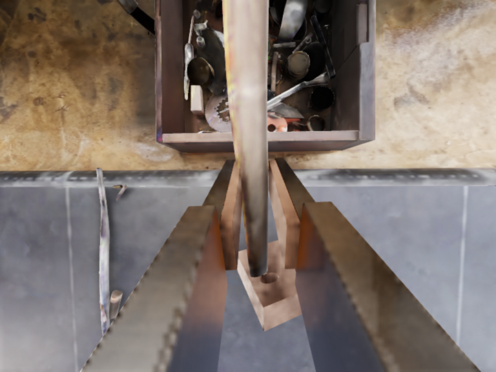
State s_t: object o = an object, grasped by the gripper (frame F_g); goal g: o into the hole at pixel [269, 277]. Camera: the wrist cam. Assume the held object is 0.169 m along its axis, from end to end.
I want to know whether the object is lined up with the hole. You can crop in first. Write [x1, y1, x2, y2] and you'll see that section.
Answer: [190, 200, 360, 370]
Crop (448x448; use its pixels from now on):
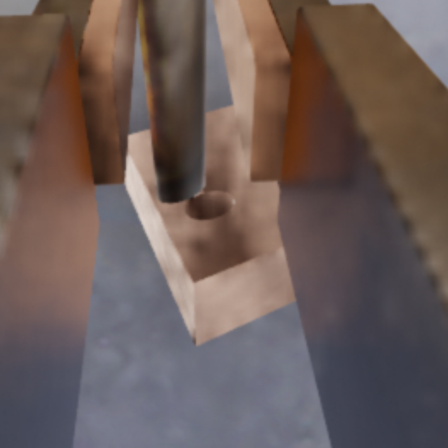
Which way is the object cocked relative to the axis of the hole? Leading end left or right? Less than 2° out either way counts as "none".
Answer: none
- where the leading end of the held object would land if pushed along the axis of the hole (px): (184,260)
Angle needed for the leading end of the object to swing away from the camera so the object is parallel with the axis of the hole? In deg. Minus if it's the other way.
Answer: -4
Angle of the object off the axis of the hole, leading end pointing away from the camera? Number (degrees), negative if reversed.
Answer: 4
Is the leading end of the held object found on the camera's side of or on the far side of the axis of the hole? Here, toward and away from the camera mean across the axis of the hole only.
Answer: camera's side
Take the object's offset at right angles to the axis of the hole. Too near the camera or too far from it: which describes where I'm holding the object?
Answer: Too near the camera.
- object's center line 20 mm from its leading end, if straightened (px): (178,115)
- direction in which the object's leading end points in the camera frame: [0.05, 0.92, 0.39]
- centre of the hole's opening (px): (209,204)
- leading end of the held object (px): (181,194)
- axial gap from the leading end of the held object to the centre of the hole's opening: 18.8 mm
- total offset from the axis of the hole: 17.0 mm
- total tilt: 4°
